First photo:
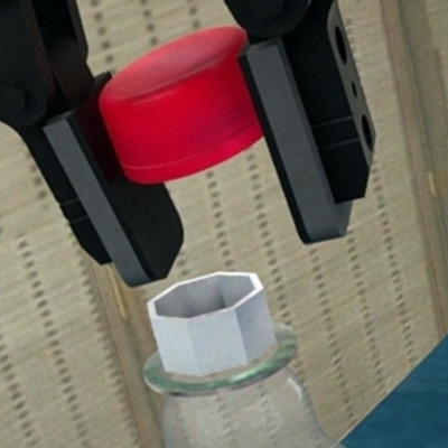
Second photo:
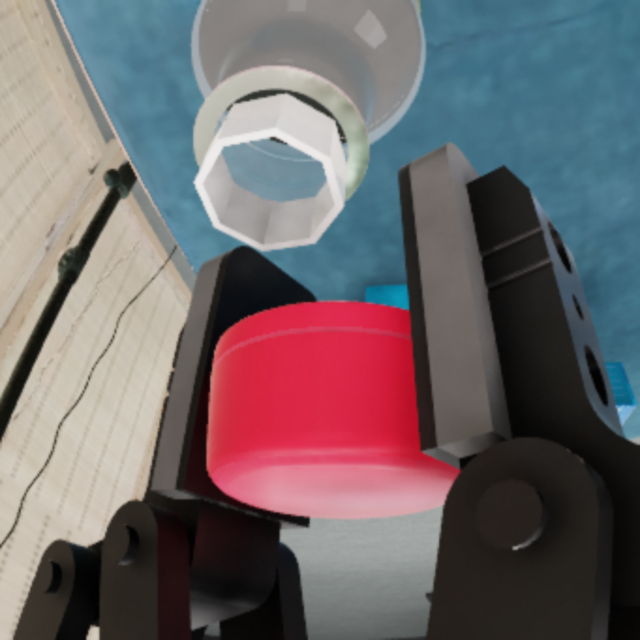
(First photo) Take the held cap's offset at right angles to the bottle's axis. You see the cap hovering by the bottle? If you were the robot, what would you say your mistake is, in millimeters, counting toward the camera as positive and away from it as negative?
+12 mm
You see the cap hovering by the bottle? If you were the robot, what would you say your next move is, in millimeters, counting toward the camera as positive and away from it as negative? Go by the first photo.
-12 mm
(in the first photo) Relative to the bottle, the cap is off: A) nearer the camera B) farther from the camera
A
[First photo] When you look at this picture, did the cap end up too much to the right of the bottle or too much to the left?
right
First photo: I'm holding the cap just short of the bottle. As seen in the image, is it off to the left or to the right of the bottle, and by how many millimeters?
To the right, 7 mm
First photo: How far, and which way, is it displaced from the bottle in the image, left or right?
7 mm right
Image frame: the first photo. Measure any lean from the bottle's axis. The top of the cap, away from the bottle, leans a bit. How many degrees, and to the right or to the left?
8° to the left
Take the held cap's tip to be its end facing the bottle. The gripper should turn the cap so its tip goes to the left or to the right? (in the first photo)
So the tip goes to the left.
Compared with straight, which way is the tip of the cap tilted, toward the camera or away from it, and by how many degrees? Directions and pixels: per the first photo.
Away from the camera, 7°
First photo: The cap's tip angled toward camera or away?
away
